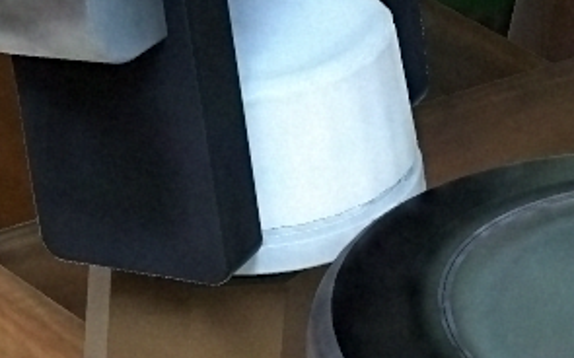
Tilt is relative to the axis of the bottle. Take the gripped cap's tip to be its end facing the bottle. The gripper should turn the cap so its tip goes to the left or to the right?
So the tip goes to the left.
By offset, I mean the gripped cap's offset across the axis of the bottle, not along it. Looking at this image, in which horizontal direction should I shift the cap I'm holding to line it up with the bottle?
To the left.
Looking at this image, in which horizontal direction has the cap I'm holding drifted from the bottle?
To the right.
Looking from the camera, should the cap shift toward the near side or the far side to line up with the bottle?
Far side
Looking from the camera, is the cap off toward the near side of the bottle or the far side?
Near side
